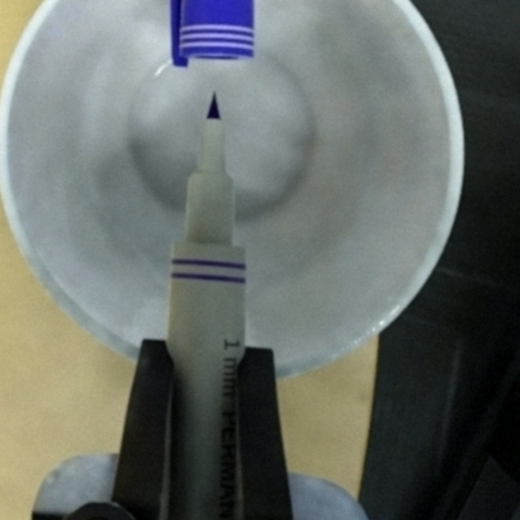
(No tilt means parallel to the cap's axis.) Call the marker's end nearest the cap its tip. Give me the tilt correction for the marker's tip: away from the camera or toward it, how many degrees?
Toward the camera, 16°
